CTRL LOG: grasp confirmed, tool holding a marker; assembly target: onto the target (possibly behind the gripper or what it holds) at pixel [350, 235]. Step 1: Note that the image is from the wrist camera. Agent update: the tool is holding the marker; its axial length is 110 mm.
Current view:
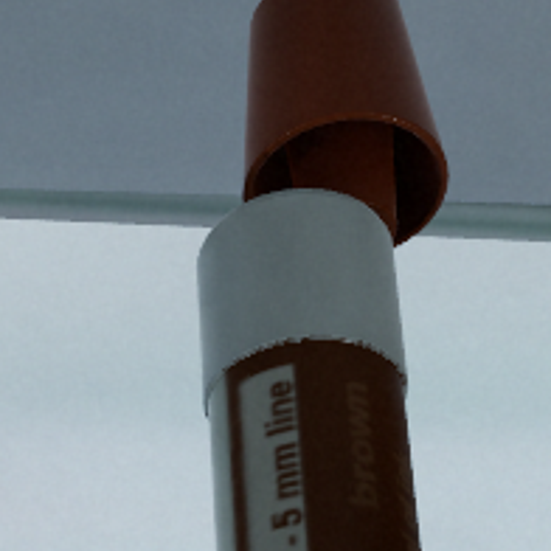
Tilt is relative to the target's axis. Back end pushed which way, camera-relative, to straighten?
Toward the camera.
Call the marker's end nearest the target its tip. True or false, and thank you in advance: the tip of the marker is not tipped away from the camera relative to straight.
True
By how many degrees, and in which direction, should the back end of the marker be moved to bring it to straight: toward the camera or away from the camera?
4°, toward the camera
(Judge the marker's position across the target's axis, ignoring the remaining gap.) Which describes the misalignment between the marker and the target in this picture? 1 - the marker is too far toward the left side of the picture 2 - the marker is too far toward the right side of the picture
1
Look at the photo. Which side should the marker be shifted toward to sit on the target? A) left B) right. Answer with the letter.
B
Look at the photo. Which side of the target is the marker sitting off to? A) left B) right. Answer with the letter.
A
